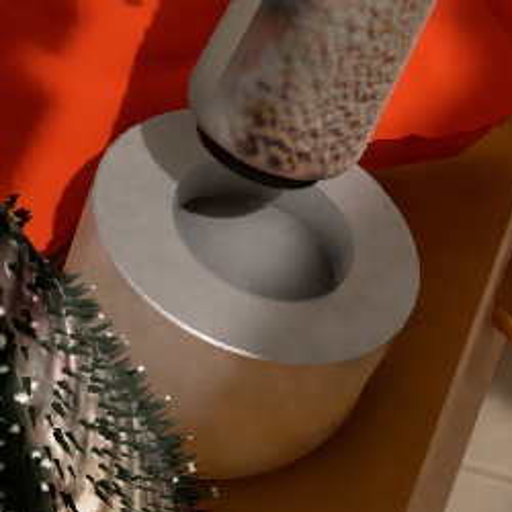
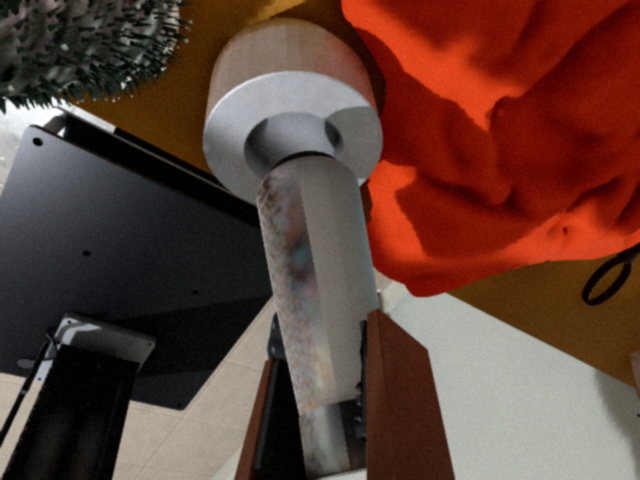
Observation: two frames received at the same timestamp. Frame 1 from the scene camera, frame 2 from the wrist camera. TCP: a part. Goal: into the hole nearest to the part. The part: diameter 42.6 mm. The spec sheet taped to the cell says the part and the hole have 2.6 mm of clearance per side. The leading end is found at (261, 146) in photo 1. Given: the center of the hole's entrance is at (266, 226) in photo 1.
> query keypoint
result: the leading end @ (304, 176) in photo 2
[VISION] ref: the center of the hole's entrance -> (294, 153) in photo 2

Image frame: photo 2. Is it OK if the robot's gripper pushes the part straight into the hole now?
No. Swing the part's tail end 5° left and 6° toward the camera, pivoting on its leading end. Move the part 4.0 mm left and 8.6 mm away from the camera. Then slide it straight in.
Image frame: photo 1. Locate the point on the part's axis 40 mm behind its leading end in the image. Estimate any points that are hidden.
(330, 10)
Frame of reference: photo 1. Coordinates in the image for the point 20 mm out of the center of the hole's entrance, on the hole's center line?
(293, 172)
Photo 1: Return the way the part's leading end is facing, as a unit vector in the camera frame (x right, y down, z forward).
[-0.50, 0.67, 0.55]
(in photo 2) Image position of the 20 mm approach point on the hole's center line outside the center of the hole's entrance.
(296, 183)
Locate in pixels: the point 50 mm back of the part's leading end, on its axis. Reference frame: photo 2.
(323, 282)
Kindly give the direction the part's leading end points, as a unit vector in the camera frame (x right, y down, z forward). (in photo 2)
[-0.16, -0.86, 0.49]
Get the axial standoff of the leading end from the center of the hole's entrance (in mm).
24.3 mm
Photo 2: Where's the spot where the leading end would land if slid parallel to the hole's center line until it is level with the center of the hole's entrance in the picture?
(302, 138)
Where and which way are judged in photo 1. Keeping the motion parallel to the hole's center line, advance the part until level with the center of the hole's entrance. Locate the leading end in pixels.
(230, 214)
